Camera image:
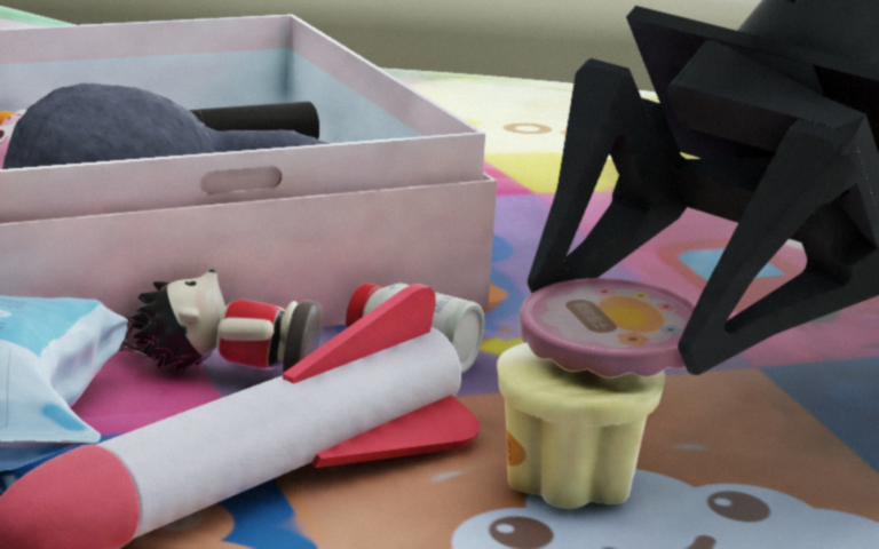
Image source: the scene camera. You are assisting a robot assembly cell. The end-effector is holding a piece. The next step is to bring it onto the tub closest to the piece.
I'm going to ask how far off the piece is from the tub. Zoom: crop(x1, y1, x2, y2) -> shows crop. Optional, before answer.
crop(429, 99, 879, 549)
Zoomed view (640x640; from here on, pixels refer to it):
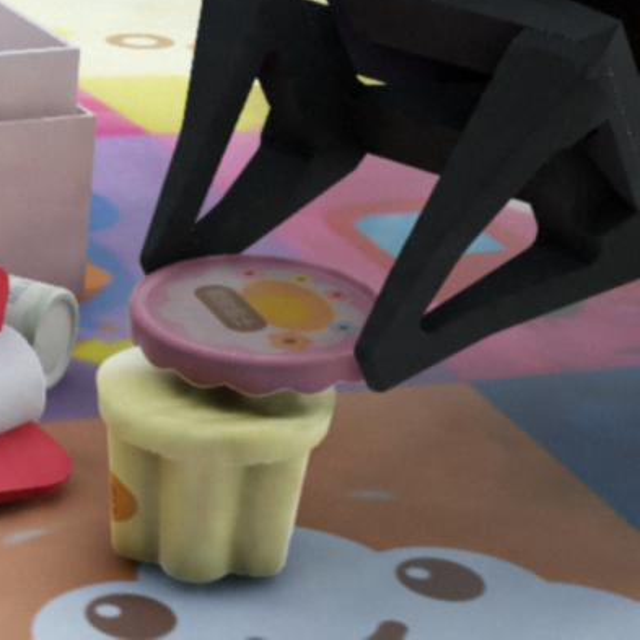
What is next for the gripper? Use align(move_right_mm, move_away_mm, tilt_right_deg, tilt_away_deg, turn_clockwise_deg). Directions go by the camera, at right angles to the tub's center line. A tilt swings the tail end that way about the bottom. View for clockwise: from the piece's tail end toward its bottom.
align(-8.4, -12.2, 1, 3, 0)
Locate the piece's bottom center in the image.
x=259, y=340
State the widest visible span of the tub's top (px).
240 px
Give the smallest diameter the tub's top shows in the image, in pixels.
91 px
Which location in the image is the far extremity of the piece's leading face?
x=263, y=288
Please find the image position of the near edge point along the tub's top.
x=211, y=432
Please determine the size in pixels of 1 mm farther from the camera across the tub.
1.8
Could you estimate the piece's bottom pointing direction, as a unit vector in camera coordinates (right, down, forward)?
[-0.03, 0.92, 0.40]
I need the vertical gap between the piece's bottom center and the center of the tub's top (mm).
6.4 mm
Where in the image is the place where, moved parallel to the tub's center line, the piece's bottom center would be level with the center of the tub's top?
x=256, y=367
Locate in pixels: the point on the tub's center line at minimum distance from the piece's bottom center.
x=218, y=357
